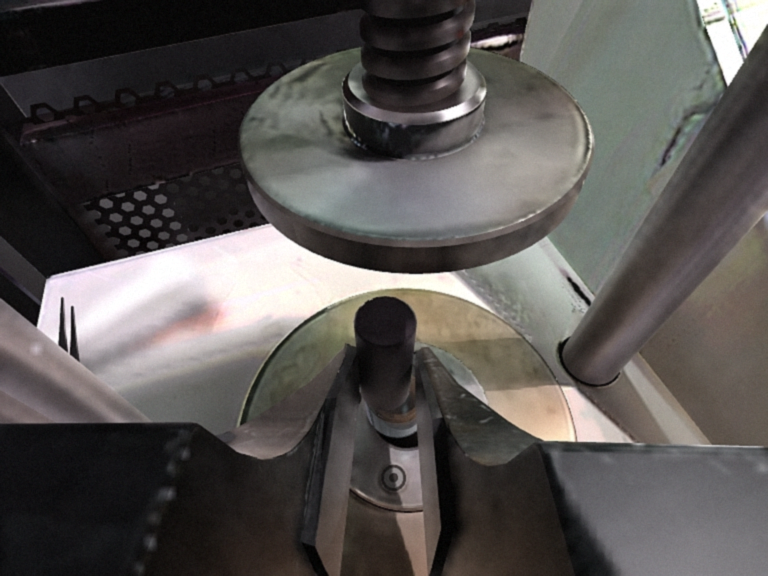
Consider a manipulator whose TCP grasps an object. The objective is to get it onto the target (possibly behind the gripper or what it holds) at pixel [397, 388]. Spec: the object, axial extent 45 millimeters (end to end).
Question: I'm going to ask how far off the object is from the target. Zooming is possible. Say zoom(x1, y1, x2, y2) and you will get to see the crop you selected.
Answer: zoom(280, 310, 430, 460)
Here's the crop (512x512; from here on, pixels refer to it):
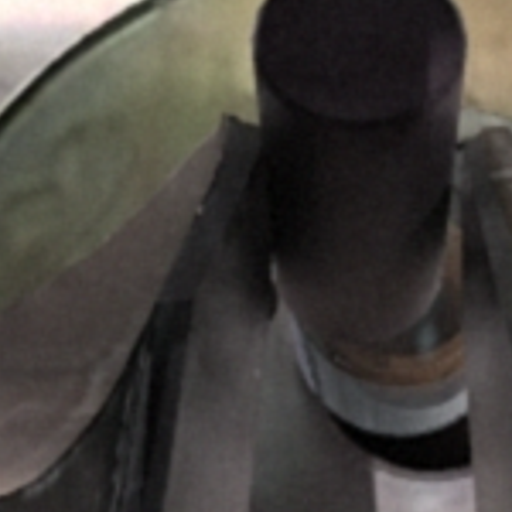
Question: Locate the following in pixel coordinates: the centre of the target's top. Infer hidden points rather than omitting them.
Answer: (400,268)
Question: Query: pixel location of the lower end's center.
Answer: (358,265)
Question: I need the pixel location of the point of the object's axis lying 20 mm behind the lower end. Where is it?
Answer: (359,177)
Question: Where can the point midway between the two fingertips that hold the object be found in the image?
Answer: (360,115)
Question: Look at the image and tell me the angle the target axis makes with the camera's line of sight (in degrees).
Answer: 24
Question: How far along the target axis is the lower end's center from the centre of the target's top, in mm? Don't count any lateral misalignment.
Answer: 0.6 mm
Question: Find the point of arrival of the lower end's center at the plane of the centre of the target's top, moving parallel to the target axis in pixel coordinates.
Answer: (359,267)
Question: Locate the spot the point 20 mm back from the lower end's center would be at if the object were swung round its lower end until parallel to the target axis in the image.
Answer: (354,177)
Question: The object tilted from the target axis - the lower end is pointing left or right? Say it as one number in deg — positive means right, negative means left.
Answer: -1
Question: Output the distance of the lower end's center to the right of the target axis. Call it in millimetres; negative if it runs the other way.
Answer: -4.4
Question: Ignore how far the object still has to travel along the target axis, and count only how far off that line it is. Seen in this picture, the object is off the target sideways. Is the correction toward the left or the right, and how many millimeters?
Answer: Toward the right, 4.4 mm
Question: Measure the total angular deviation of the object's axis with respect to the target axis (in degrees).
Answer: 1
